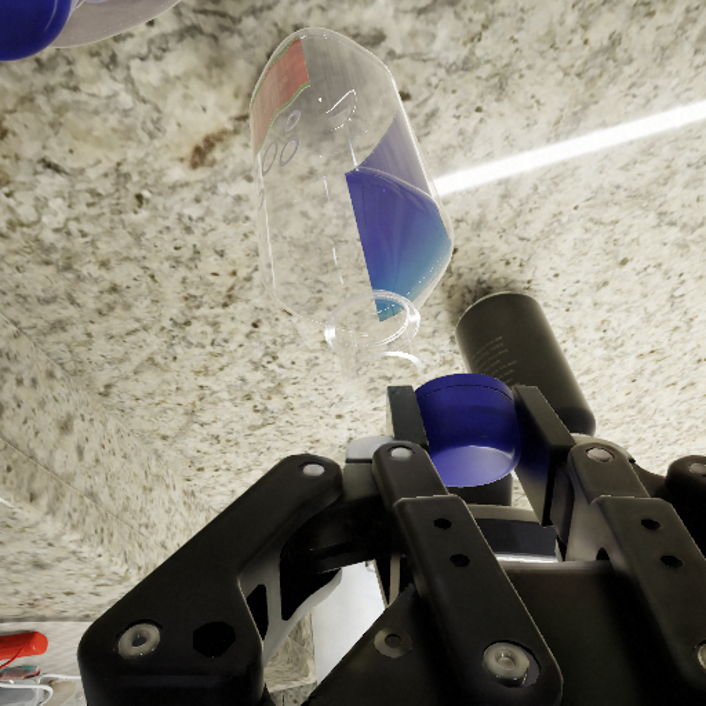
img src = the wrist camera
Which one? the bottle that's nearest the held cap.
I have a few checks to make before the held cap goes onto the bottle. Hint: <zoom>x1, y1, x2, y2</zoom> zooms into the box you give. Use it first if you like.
<zoom>270, 250, 580, 560</zoom>
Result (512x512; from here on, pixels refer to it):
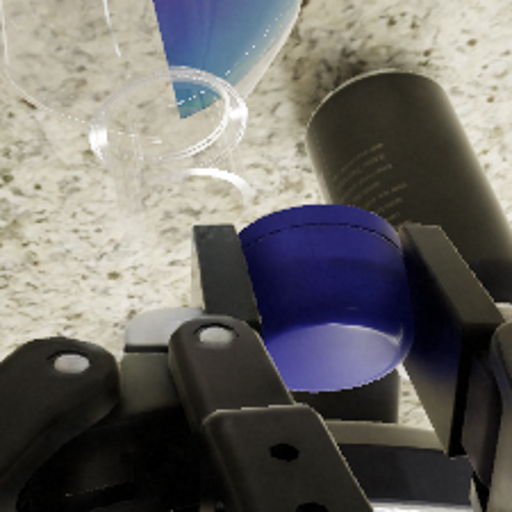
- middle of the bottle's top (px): (187, 211)
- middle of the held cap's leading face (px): (311, 254)
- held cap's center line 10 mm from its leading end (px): (318, 304)
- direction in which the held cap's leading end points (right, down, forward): [0.00, -0.78, 0.63]

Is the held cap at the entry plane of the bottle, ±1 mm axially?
no
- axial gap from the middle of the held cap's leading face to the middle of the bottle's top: 17.6 mm
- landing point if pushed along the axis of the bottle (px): (287, 176)

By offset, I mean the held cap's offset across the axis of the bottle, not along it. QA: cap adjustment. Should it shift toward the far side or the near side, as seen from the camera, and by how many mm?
Far side, 2.7 mm

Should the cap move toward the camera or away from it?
away

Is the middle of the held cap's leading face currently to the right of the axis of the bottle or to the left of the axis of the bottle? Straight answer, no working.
right

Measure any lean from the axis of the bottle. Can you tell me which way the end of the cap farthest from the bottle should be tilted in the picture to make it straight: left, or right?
Right

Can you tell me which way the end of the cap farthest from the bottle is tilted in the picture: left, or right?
Left
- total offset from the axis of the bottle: 19.7 mm
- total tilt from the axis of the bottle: 8°
